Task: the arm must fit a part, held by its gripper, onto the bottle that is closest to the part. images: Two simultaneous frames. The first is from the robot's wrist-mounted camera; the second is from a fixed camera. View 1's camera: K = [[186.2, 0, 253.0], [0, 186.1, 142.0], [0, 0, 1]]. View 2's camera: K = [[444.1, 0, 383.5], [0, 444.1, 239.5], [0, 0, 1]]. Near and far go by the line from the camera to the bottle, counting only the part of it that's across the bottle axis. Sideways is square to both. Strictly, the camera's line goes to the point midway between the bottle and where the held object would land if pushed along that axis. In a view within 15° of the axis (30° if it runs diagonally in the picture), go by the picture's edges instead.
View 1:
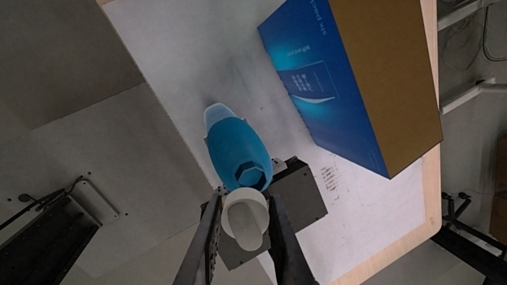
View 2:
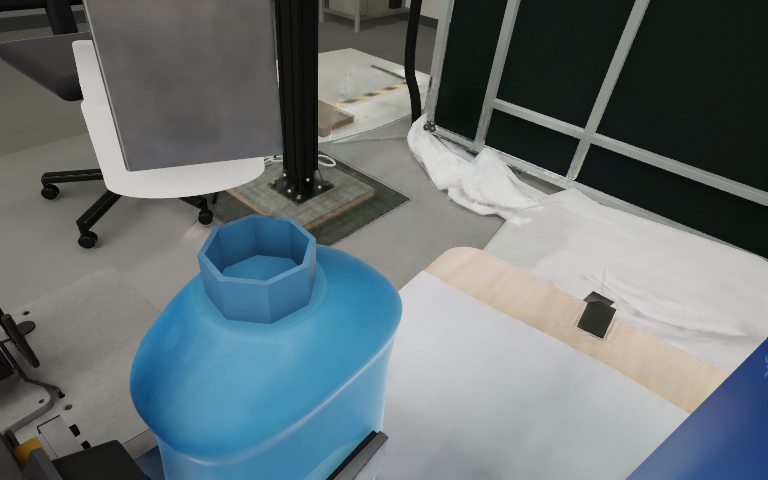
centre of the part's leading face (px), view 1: (245, 206)
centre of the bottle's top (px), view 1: (253, 181)
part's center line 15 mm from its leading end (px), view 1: (245, 219)
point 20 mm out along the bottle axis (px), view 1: (260, 194)
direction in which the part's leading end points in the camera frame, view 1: [-0.04, -0.27, 0.96]
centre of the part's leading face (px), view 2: (189, 172)
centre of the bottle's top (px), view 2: (259, 246)
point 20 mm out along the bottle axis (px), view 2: (251, 170)
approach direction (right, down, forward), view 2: [-0.09, 0.78, 0.61]
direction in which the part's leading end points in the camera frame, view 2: [0.00, 0.90, 0.43]
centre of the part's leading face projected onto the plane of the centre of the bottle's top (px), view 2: (201, 231)
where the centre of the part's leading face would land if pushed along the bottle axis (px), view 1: (241, 194)
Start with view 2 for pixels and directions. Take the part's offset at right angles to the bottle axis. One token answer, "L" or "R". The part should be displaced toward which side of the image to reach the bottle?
R
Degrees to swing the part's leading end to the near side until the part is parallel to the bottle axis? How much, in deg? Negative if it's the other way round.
-13
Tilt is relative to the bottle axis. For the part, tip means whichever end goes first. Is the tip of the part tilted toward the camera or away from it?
toward
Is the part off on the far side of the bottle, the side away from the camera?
Yes
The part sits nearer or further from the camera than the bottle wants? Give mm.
Further, 8.8 mm.
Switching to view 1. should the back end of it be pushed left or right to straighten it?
right
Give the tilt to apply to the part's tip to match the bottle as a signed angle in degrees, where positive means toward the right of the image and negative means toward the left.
-12°
